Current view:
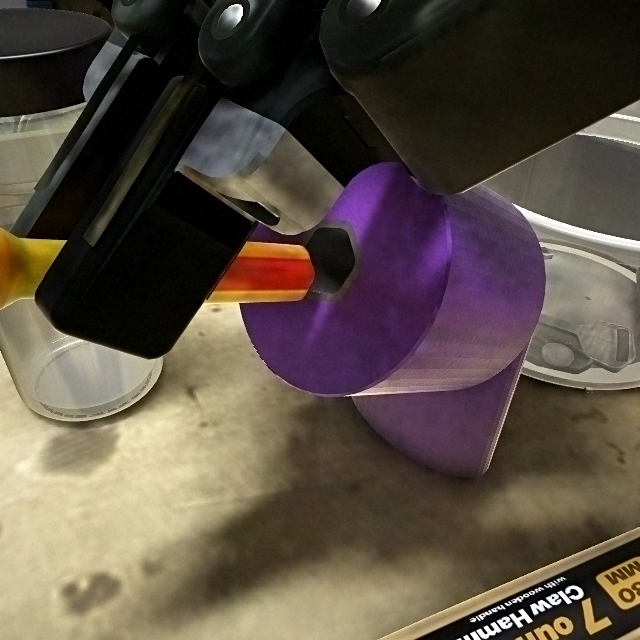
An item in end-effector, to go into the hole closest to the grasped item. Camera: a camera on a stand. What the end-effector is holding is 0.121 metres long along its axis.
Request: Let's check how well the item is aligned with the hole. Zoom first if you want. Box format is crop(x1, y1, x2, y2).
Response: crop(220, 190, 400, 370)
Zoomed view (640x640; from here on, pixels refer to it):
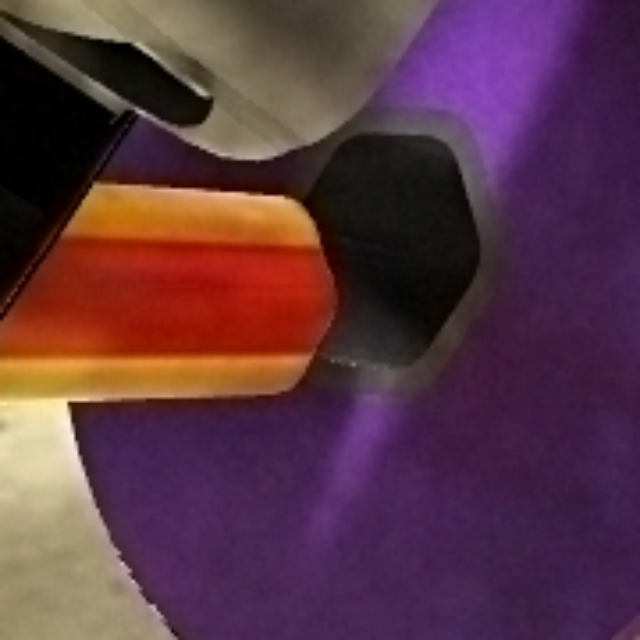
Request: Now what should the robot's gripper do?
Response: Tilt the item's rear end 7.2 deg up in the image, pivoting on its leading end. Shift the item 3.6 mm up in the image and 4.1 mm toward the camera. Then guide it straight in.
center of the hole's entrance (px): [378, 250]
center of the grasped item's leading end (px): [271, 293]
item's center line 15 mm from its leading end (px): [64, 290]
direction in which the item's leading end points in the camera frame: [0.68, -0.05, 0.73]
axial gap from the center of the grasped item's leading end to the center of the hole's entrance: 3.5 mm
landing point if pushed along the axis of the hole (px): [312, 301]
